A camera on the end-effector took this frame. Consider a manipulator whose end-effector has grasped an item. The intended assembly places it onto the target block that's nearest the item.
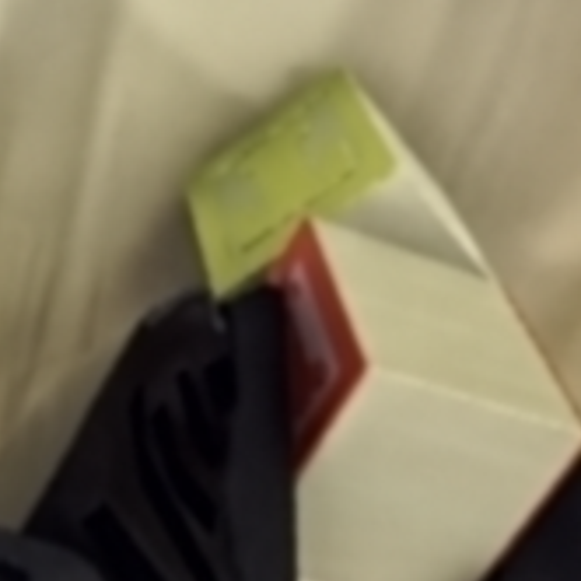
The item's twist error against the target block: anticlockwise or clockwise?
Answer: The twist error is anticlockwise.
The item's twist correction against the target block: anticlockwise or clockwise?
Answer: The twist correction is clockwise.
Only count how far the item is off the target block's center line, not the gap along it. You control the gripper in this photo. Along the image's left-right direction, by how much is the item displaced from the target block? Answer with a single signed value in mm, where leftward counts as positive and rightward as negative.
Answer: +3.9 mm
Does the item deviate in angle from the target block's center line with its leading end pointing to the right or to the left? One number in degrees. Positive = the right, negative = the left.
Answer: 1
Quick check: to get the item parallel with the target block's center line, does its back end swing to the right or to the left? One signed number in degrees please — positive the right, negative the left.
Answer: 1
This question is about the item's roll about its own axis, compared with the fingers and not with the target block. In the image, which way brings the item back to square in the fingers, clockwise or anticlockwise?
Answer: clockwise
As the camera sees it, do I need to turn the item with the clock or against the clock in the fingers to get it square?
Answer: with
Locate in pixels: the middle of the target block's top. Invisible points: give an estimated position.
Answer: (368,300)
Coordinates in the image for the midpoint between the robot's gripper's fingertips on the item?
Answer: (411,350)
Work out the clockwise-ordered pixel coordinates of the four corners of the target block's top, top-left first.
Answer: (213,297), (398,164), (511,304), (342,421)
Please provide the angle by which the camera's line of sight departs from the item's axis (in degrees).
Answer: 41
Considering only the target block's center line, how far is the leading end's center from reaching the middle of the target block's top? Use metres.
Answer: 0.0060 m
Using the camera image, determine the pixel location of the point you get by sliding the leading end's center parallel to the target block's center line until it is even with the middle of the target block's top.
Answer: (340,310)
